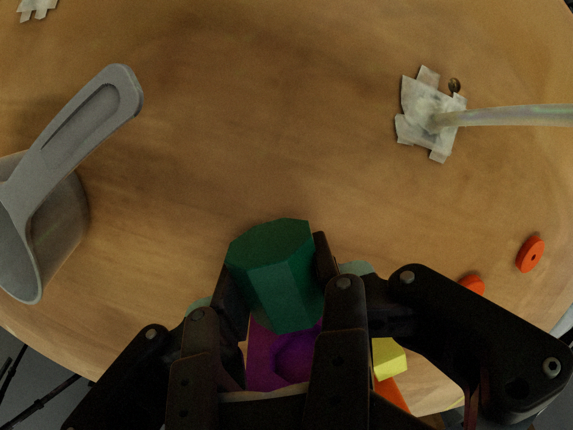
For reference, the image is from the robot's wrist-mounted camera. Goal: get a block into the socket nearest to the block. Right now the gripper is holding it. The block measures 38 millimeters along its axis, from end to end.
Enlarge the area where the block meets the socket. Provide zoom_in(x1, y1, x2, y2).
zoom_in(160, 160, 410, 410)
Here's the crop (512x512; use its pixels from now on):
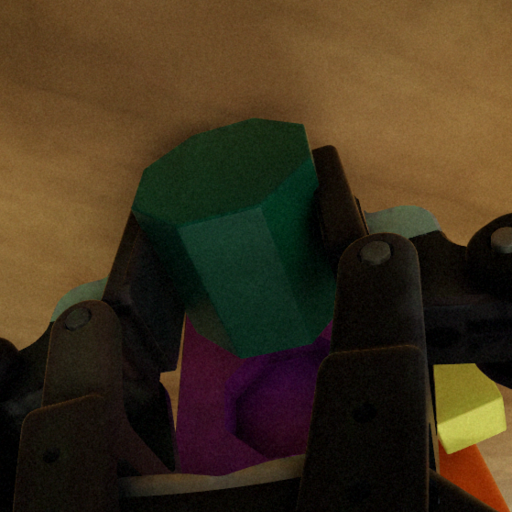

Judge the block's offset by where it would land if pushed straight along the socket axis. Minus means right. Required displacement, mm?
5.0 mm

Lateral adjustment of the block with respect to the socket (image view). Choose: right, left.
Left

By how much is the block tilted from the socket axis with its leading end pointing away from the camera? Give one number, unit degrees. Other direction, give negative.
-3

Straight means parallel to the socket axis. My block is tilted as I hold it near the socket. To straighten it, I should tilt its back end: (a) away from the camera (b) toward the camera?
b

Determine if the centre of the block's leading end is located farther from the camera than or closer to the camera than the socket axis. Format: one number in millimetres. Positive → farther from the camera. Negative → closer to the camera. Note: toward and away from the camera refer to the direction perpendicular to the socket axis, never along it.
8.8

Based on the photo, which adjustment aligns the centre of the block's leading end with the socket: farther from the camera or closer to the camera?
closer
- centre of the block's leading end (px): (272, 294)
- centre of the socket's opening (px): (293, 392)
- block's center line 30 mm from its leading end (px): (232, 195)
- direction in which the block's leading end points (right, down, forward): [0.29, 0.88, 0.39]

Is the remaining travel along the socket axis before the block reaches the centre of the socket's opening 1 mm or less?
no
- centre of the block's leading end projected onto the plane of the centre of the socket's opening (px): (300, 361)
